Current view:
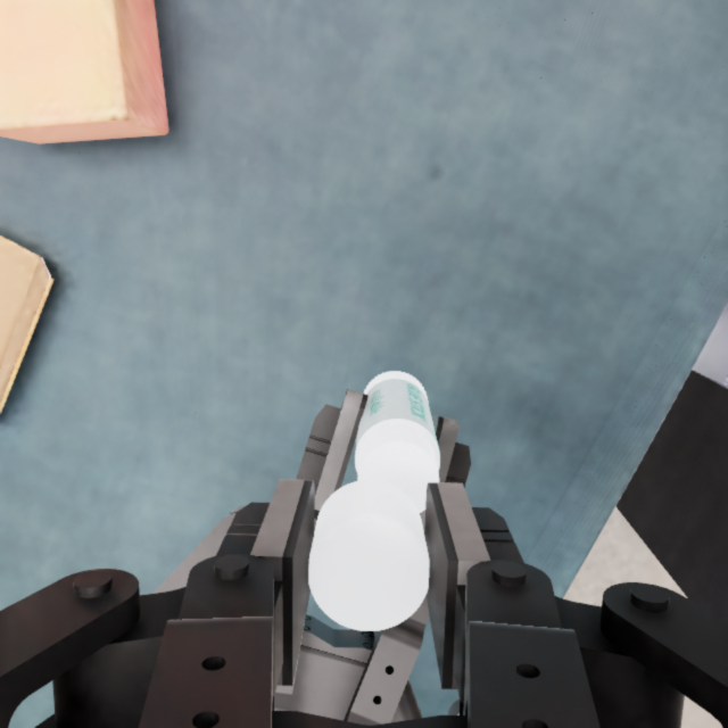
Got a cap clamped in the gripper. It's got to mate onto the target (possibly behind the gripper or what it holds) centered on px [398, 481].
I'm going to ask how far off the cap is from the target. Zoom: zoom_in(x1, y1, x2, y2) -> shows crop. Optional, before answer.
zoom_in(260, 370, 490, 600)
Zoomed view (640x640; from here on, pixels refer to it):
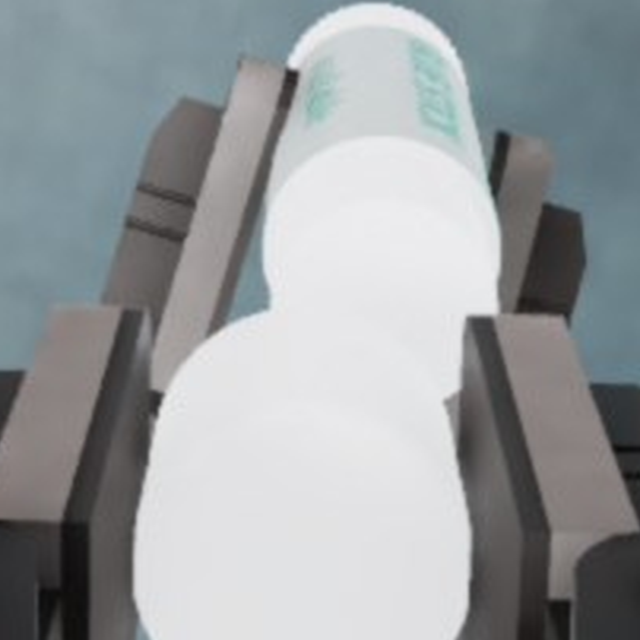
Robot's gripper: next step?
Swing the cap's rear end 4° away from the camera, pivoting on its leading end. Shift the cap 6.8 mm right and 3.6 mm toward the camera. Then push it straight on.
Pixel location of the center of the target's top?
[384, 310]
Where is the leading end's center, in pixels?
[303, 450]
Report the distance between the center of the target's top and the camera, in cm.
19.4 cm
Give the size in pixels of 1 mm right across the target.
11.3
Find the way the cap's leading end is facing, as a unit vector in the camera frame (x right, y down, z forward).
[0.01, -0.13, 0.99]
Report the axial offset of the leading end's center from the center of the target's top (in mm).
22.7 mm
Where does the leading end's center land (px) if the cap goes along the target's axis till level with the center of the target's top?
[307, 348]
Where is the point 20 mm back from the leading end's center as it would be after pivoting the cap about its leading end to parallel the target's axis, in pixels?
[297, 566]
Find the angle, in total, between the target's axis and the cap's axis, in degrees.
4°
